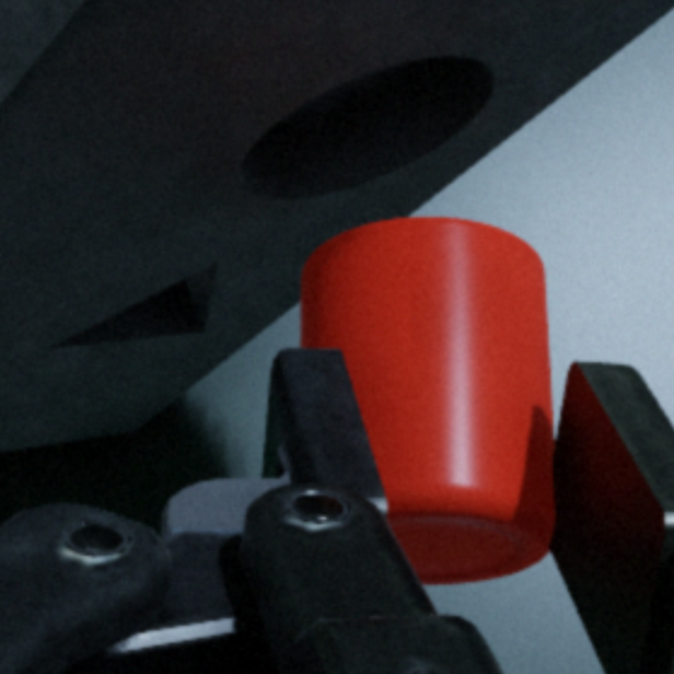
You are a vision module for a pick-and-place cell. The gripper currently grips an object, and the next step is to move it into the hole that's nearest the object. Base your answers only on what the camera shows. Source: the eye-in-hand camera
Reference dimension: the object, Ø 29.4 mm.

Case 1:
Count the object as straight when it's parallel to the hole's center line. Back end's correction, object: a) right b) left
a

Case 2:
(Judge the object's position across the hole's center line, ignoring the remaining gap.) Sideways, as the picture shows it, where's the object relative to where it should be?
Too far left

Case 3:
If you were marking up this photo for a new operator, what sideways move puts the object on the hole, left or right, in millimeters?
Right, 0.6 mm

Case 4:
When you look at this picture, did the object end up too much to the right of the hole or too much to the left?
left

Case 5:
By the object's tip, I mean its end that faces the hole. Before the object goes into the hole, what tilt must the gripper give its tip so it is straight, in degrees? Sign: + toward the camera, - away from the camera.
+13°
